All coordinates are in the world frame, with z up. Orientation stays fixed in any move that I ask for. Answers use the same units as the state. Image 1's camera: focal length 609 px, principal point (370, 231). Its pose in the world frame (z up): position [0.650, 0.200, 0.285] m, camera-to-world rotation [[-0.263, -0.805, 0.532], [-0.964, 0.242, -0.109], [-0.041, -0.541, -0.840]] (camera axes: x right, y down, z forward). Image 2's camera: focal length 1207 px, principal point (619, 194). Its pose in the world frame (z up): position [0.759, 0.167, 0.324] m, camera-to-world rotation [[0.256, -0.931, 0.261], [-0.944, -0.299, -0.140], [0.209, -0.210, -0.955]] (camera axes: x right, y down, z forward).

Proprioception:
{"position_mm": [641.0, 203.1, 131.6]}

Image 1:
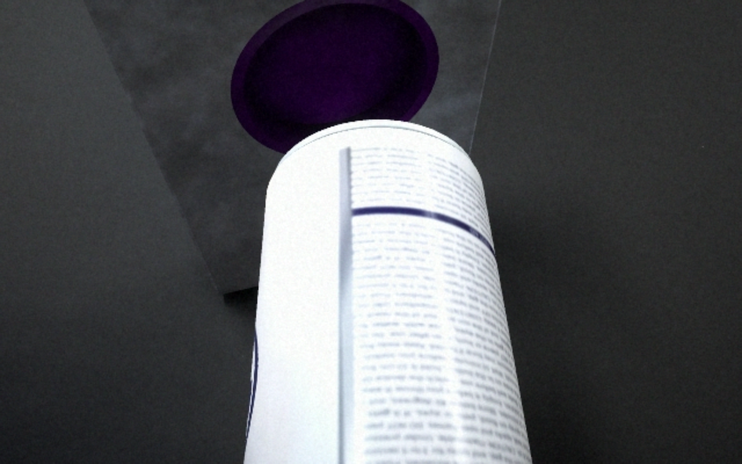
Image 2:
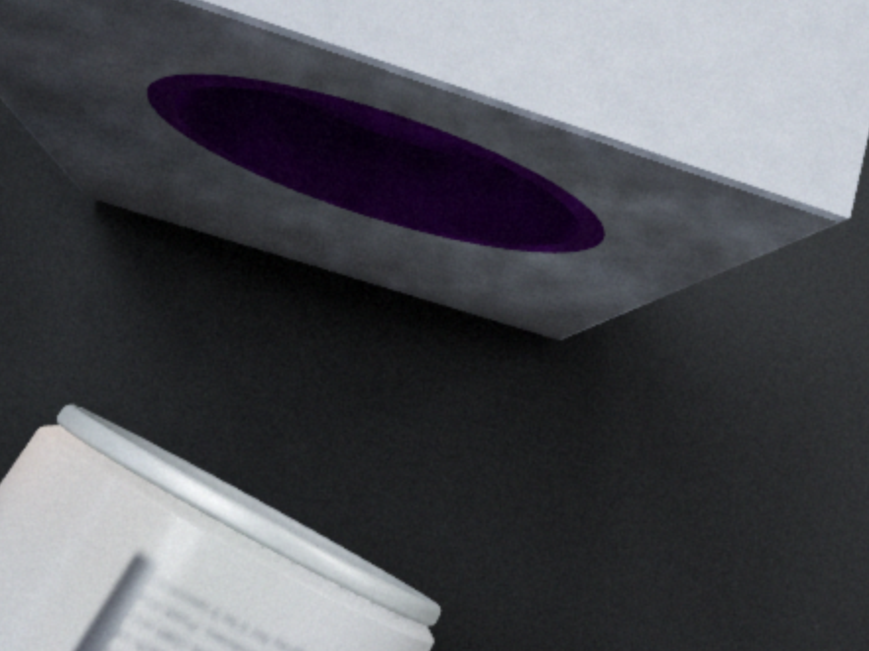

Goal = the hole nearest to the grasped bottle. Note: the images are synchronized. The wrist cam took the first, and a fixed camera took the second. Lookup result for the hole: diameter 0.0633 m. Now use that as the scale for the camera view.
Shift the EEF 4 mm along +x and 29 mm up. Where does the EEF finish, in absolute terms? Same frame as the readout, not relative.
[645.0, 203.1, 160.6]
